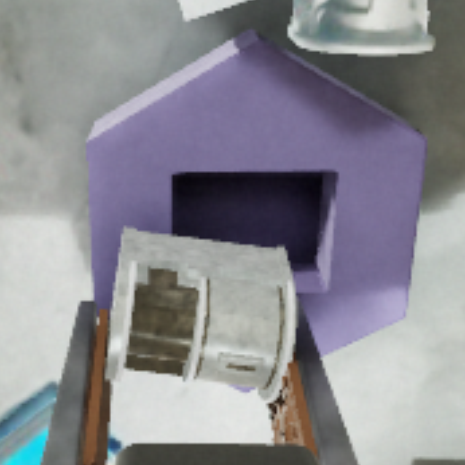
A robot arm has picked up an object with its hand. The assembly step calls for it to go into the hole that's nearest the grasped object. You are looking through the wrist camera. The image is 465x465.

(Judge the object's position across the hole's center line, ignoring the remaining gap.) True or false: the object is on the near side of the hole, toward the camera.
False
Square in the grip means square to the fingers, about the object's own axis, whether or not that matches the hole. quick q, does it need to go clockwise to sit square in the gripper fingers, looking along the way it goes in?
no
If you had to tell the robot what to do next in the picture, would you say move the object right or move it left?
I'd say move it right.
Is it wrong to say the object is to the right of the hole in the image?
Yes
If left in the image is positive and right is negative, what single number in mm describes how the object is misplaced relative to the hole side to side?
+15.2 mm
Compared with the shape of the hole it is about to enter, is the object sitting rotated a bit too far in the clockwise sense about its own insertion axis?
Yes
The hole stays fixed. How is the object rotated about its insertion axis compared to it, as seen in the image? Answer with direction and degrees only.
clockwise 9 degrees
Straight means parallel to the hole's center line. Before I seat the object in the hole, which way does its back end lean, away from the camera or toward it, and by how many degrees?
Away from the camera, by 9 degrees.
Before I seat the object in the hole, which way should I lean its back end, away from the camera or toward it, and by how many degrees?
Toward the camera, by 9 degrees.
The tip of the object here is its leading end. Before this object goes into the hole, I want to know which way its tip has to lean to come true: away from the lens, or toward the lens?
Away from the lens
